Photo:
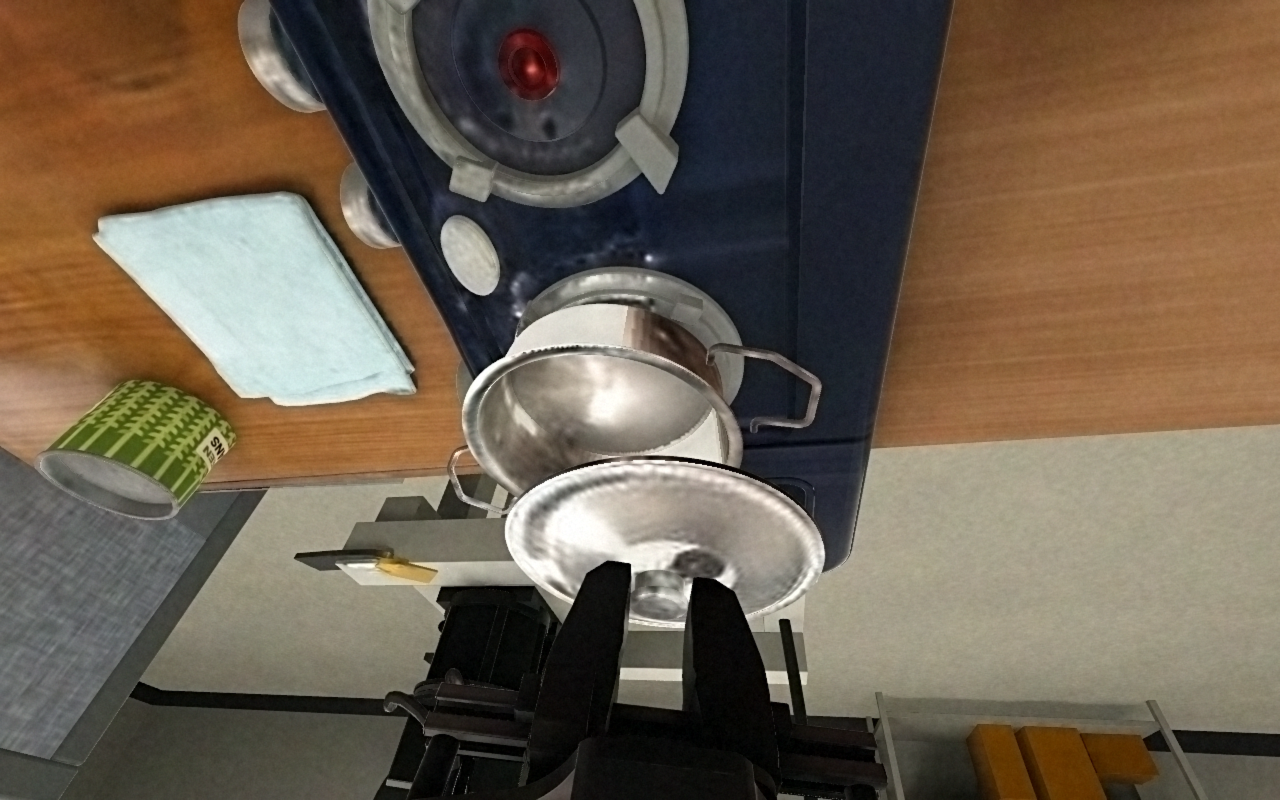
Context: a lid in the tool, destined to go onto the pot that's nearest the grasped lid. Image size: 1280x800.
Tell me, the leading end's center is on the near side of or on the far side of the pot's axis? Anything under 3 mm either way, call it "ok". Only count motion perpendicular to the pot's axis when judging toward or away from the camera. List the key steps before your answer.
Leading end at x=662, y=554, pot at x=599, y=453
Gap along the axis ≈ 29.4 mm
Pushed straight on, it lands at x=667, y=476
Its miss has a component of 15.3 px to the far side
Scale that way ≈ 1.79 px/mm
Offset = 15.3 / 1.79 = 8.5 mm
=> Far side
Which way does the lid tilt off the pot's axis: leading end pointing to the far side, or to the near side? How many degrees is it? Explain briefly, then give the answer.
Leading end at x=662, y=554
10 mm back along its center line: x=660, y=585
If it were straight, that would be at x=660, y=586
The difference has a component of 0.4 px to the near side
At about 1.53 px/mm, that's 0.4 / 1.53 = 0.3 mm
Its tail end leans asin(0.3 / 10) = 2° that way, so its leading end points to the far side
=> Far side, 2°
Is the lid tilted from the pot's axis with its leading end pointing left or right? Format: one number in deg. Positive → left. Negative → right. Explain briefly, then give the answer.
Leading end at x=662, y=554
10 mm back along its center line: x=660, y=585
If it were straight, that would be at x=660, y=586
The difference has a component of 0.5 px left
At about 3.43 px/mm, that's 0.5 / 3.43 = 0.1 mm
Its tail end leans asin(0.1 / 10) = 1° that way, so its leading end points right
=> -1
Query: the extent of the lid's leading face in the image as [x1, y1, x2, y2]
[505, 453, 824, 623]
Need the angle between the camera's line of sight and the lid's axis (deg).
60°
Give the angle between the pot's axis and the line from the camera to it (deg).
52°
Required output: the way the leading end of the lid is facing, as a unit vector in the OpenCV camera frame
[0.09, -0.70, 0.71]
